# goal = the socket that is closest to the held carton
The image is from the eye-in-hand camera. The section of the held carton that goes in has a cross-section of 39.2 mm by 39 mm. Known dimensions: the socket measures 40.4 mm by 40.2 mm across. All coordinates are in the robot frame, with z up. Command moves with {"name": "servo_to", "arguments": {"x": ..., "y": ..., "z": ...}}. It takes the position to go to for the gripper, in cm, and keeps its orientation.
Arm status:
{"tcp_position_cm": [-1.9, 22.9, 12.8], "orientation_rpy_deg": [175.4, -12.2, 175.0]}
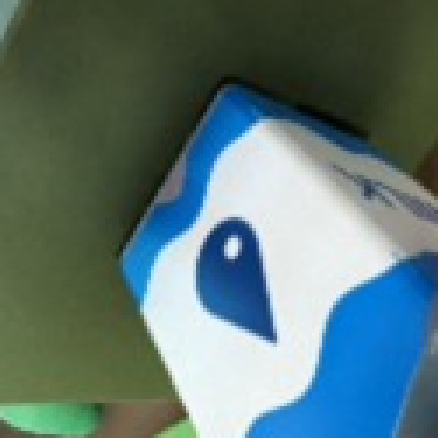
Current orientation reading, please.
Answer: [175.4, -12.2, 175.0]
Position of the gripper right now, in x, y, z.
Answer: [-1.9, 22.9, 12.8]
